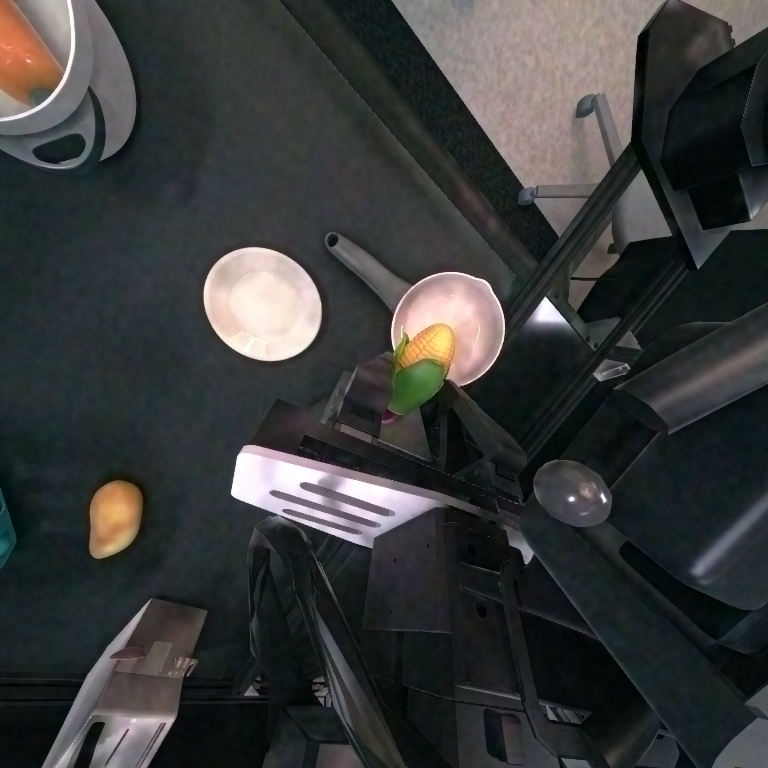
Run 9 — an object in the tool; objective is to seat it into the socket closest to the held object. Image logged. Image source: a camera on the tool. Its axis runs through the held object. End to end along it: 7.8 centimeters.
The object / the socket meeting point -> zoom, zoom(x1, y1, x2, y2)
zoom(290, 280, 500, 490)
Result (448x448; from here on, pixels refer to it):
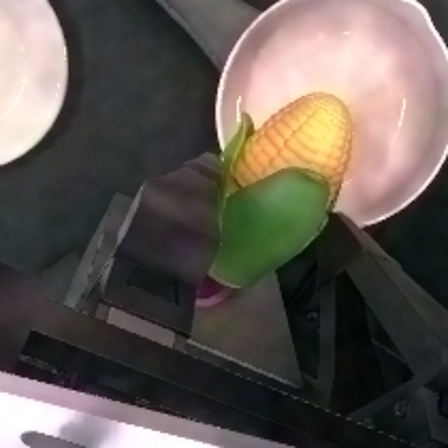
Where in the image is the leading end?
x=222, y=268
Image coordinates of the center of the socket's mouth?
x=178, y=259
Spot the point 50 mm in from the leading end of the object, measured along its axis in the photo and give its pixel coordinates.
x=292, y=166
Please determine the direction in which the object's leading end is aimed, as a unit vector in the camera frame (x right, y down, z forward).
[-0.47, 0.76, 0.44]
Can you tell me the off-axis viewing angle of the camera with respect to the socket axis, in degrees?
61°
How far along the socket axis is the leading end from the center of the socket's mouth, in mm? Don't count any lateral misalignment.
9.0 mm
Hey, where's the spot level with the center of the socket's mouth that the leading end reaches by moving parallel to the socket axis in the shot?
x=211, y=285
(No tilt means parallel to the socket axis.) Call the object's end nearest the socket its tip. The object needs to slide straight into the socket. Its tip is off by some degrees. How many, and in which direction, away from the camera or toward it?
2 degrees, away from the camera.
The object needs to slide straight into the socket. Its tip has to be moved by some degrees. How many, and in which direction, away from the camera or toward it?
2 degrees, toward the camera.
